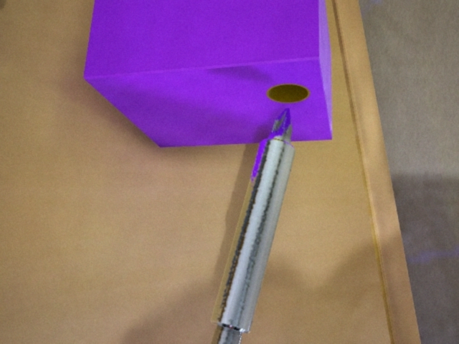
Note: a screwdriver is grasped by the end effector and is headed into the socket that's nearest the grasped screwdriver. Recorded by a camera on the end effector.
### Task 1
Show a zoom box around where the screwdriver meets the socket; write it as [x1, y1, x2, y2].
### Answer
[160, 30, 380, 250]
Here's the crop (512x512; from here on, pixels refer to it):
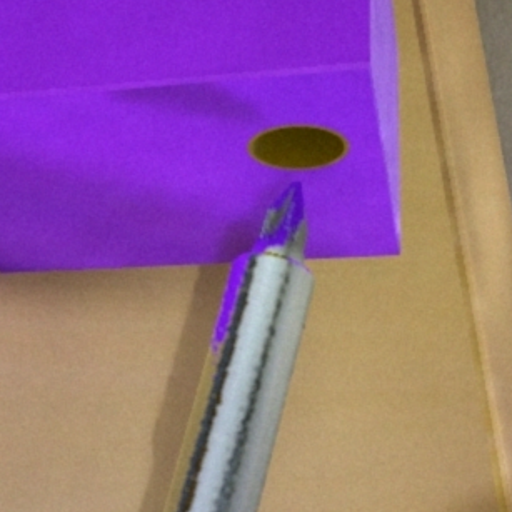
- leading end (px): [297, 183]
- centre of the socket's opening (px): [298, 148]
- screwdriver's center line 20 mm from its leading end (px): [255, 343]
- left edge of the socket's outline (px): [252, 148]
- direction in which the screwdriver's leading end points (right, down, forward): [0.26, -0.91, 0.33]
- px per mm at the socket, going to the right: 8.5
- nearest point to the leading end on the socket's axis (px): [297, 195]
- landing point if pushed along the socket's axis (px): [298, 134]

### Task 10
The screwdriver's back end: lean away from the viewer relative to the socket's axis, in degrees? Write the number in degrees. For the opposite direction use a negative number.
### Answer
-4

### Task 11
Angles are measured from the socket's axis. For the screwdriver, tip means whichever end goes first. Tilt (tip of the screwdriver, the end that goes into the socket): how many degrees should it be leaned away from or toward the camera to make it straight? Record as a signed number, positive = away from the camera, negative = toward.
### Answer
-4°

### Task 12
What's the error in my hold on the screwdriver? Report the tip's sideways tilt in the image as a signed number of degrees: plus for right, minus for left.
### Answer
12°

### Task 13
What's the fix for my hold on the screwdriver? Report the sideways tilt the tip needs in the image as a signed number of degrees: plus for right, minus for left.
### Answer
-12°

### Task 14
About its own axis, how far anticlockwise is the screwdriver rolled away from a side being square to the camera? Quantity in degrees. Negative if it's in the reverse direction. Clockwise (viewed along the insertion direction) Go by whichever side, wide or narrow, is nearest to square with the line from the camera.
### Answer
15

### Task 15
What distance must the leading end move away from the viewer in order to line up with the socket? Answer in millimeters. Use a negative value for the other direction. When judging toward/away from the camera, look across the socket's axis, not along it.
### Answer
3
